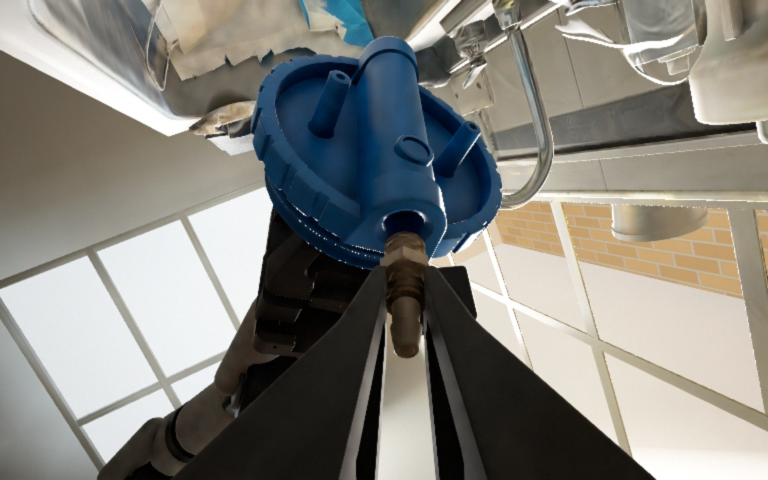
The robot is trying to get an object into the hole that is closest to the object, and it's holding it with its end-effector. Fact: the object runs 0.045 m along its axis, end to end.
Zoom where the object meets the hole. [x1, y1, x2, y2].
[260, 130, 530, 400]
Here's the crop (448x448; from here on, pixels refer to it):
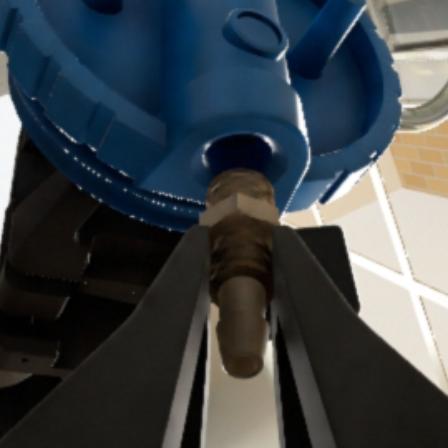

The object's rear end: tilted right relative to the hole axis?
no

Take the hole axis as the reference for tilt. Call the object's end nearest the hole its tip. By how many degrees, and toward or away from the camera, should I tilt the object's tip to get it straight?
18 degrees, toward the camera.

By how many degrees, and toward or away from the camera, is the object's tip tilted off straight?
18 degrees, away from the camera.

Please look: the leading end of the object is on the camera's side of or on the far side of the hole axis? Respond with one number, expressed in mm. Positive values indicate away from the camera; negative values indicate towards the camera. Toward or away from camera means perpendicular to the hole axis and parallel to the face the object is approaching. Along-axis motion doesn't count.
5

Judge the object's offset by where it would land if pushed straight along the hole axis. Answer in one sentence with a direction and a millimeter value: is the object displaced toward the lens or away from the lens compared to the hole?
It is displaced 5 mm away from the lens.
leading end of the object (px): (240, 194)
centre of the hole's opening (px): (239, 165)
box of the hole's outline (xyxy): [195, 134, 282, 192]
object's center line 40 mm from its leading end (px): (242, 343)
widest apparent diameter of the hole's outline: 88 px
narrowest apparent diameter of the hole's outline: 57 px
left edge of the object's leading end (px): (206, 197)
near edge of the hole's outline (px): (236, 135)
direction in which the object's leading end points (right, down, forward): [0.03, -0.54, 0.84]
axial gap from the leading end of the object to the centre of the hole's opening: 3 mm
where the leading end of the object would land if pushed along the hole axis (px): (239, 182)
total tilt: 18 degrees
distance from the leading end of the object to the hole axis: 5 mm
